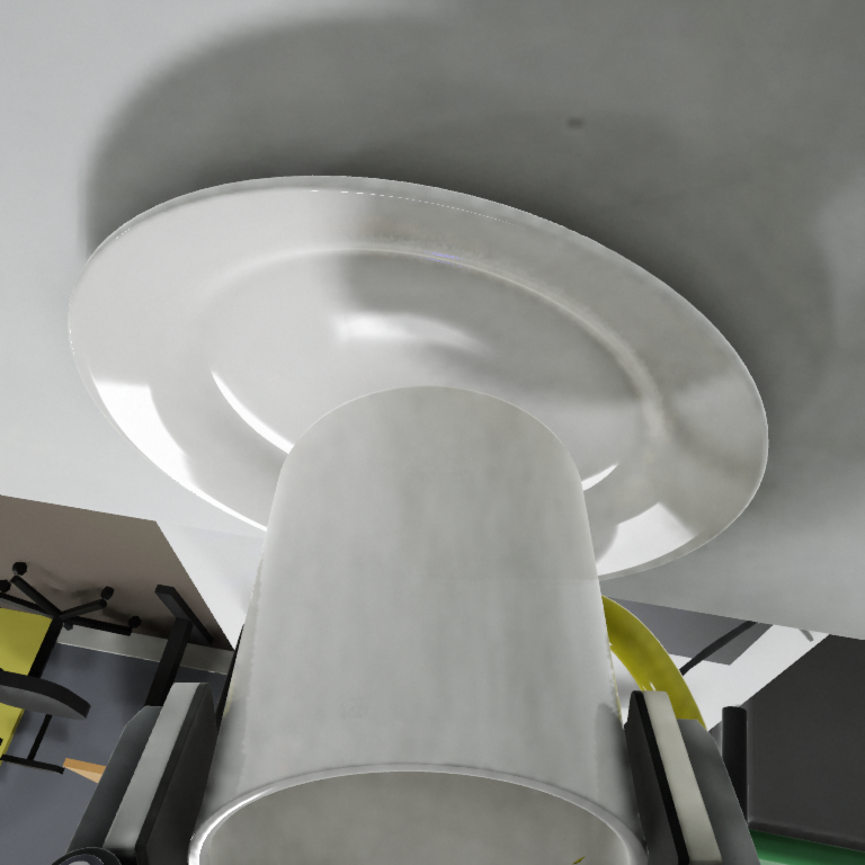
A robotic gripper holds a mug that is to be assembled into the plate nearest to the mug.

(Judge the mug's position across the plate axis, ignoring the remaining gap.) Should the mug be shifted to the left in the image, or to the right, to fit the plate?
It should be shifted to the left.
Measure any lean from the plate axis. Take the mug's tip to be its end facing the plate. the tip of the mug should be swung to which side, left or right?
right
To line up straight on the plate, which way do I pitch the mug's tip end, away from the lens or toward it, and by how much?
Toward the lens, 20°
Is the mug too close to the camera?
Yes.
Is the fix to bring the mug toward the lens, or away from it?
Away from the lens, 1.7 mm.
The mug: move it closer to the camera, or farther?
Farther
